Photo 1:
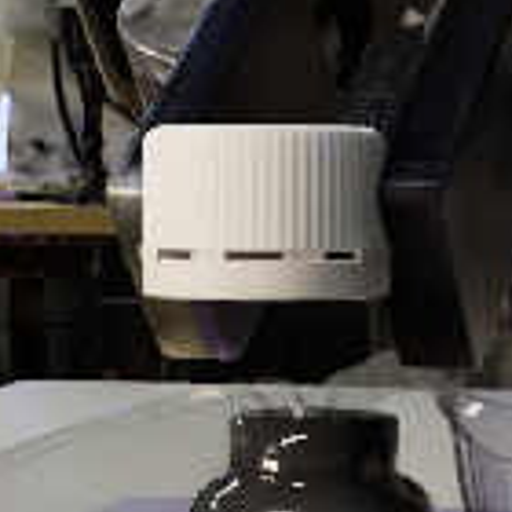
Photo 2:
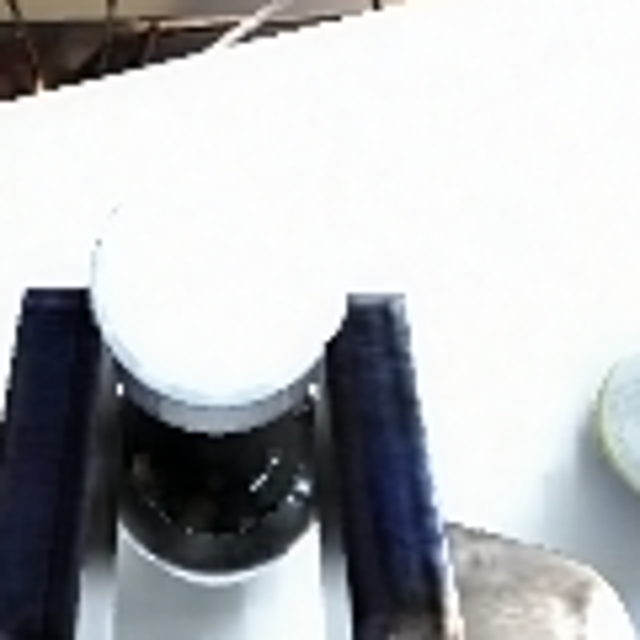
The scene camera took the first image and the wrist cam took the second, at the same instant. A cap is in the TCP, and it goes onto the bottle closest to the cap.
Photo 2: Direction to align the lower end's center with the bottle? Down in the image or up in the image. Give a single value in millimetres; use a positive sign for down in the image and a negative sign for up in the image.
10.7
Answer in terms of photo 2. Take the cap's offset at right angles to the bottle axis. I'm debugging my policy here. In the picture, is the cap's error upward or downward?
Upward
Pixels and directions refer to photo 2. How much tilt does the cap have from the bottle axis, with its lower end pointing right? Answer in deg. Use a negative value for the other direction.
-0.5
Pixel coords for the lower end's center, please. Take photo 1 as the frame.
[267, 294]
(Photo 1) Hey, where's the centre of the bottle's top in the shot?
[313, 416]
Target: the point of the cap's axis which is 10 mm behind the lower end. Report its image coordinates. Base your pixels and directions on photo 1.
[265, 176]
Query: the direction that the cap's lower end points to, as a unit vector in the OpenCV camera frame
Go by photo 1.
[0.00, 0.97, 0.22]
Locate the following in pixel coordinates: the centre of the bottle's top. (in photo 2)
[216, 447]
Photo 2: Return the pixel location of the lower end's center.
[215, 313]
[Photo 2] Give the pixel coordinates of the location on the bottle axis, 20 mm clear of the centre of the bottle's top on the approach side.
[216, 422]
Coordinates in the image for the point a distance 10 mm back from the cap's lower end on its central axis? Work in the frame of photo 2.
[217, 290]
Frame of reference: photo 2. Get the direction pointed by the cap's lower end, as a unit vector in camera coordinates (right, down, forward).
[-0.01, 0.26, 0.97]
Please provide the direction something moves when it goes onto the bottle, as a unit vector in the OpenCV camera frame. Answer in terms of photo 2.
[0.00, 0.26, 0.97]
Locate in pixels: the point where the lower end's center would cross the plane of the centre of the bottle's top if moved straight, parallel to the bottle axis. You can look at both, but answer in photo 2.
[215, 336]
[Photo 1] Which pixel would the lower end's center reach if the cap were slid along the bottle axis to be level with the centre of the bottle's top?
[268, 429]
